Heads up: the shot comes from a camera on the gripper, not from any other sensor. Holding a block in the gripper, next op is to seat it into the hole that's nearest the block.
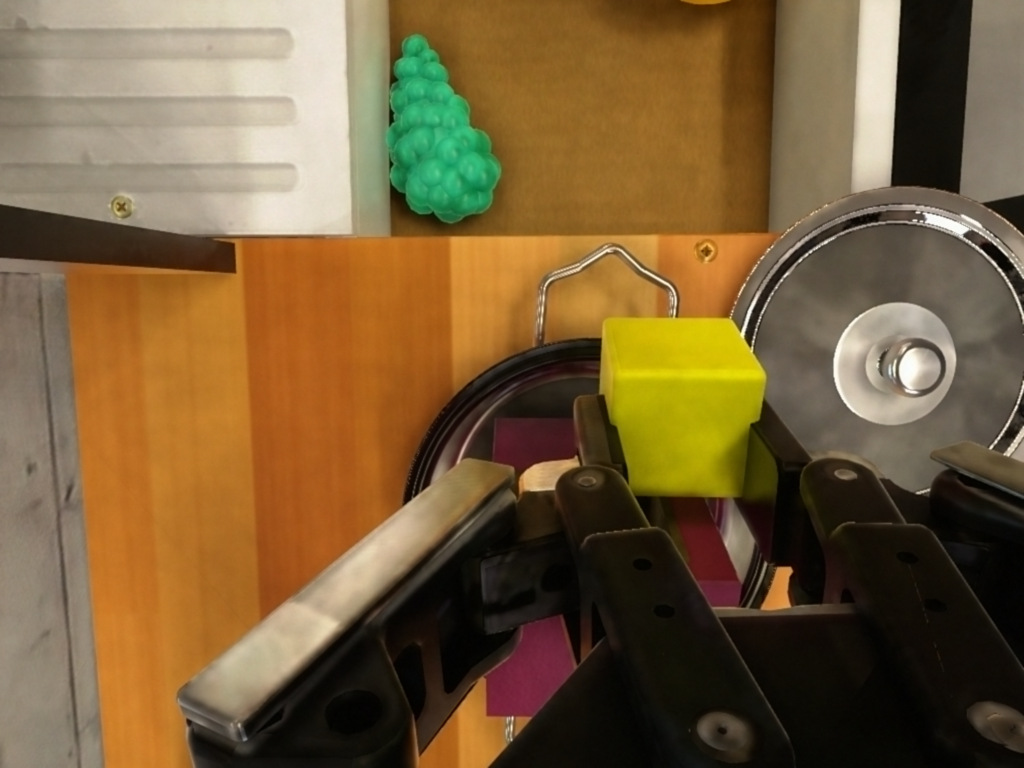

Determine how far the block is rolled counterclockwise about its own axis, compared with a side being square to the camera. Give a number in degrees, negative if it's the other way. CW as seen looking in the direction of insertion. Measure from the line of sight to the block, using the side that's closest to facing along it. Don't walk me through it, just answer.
12
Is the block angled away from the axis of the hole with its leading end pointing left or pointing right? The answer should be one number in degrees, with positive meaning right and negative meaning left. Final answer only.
0
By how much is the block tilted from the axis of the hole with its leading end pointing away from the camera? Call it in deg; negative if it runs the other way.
3
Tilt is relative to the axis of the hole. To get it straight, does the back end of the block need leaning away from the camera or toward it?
Away from the camera
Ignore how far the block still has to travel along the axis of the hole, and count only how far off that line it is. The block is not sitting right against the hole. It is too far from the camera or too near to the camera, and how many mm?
Too far from the camera, by 9.9 mm.
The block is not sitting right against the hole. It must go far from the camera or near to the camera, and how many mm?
Near to the camera, by 9.9 mm.
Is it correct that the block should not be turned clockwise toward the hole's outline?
Yes
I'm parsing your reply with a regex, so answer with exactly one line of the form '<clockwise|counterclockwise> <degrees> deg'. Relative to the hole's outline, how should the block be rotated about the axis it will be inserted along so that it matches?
counterclockwise 2 deg
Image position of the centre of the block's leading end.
(666, 461)
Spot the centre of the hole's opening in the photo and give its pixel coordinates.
(592, 512)
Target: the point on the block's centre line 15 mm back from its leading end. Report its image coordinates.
(672, 402)
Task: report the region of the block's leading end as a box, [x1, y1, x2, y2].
[597, 428, 748, 500]
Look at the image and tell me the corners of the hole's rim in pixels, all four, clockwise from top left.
(519, 474), (652, 475), (678, 558), (520, 556)
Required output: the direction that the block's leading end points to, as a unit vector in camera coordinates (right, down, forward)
[0.01, 0.90, 0.45]
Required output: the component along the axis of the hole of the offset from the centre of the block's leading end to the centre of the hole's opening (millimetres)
9.1
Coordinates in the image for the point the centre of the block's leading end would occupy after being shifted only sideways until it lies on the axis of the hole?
(594, 477)
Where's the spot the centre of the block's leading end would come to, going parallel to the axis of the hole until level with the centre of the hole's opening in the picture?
(663, 496)
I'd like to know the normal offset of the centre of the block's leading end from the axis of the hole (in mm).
18.3
